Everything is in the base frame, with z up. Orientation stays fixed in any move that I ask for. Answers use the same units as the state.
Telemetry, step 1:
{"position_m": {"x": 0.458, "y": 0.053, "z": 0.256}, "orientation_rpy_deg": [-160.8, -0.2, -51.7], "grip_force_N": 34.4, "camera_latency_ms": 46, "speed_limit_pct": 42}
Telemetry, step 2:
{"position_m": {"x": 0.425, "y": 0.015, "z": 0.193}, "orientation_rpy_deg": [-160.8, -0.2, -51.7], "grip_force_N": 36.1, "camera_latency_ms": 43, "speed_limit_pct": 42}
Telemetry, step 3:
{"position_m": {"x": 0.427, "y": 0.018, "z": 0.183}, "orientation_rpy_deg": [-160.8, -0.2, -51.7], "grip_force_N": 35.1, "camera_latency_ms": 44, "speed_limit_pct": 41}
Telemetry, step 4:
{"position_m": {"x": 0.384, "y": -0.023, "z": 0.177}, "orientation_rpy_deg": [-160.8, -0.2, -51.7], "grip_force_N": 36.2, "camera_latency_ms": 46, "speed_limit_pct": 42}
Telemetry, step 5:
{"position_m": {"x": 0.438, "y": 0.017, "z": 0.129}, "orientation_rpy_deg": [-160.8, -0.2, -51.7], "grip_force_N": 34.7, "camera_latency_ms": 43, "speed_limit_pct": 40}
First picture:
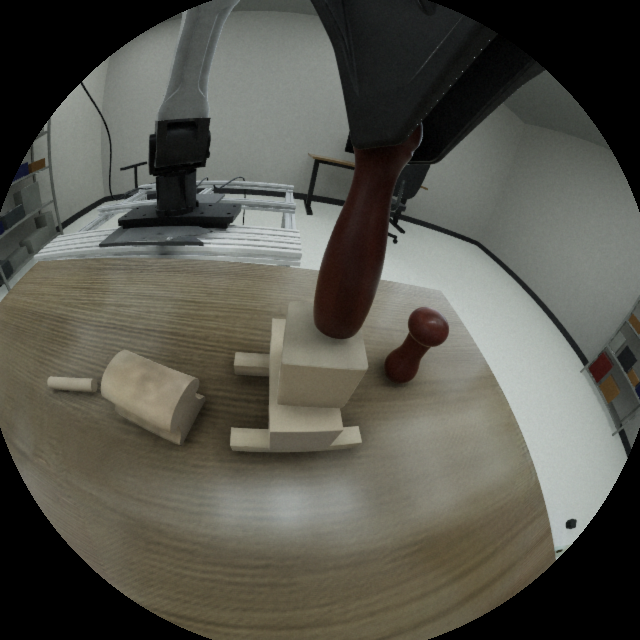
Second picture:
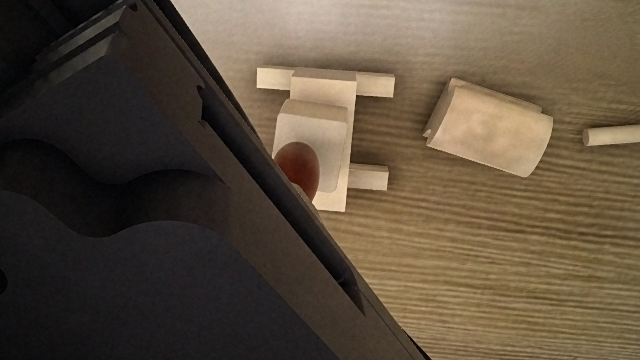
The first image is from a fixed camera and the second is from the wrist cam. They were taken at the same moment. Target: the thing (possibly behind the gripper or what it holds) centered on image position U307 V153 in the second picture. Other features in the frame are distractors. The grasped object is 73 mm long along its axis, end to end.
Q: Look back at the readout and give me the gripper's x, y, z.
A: {"x": 0.438, "y": 0.017, "z": 0.129}
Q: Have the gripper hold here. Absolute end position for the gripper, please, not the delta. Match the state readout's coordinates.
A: {"x": 0.438, "y": 0.017, "z": 0.129}
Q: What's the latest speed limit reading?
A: 40%
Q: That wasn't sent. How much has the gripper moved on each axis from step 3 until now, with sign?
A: {"x": 0.011, "y": -0.001, "z": -0.054}
